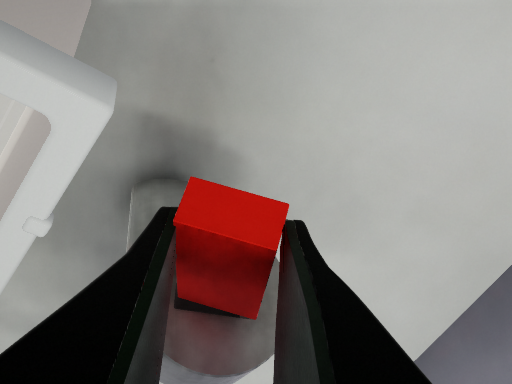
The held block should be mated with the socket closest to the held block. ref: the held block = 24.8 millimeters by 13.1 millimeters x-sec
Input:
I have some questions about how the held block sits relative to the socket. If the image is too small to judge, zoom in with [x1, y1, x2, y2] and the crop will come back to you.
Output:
[110, 94, 400, 384]
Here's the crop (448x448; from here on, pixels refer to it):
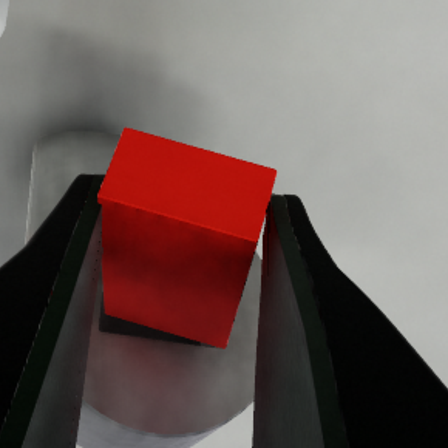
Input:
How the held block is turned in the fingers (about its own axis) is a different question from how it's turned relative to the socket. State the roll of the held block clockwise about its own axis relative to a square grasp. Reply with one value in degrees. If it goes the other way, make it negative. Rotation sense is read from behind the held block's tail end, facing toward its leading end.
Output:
12
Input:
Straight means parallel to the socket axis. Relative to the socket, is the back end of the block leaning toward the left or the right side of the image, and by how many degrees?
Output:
Toward the left side, 15 degrees
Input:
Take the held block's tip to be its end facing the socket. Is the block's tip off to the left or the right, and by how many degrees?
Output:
The right, 15°
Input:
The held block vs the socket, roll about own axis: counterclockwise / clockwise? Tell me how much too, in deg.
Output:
14 degrees clockwise
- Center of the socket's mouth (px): (164, 306)
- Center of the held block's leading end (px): (174, 301)
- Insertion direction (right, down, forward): [-0.35, 0.48, 0.80]
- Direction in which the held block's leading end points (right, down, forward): [-0.09, 0.50, 0.86]
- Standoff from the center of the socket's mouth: 4 mm
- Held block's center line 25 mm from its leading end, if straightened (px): (217, 253)
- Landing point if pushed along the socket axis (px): (167, 309)
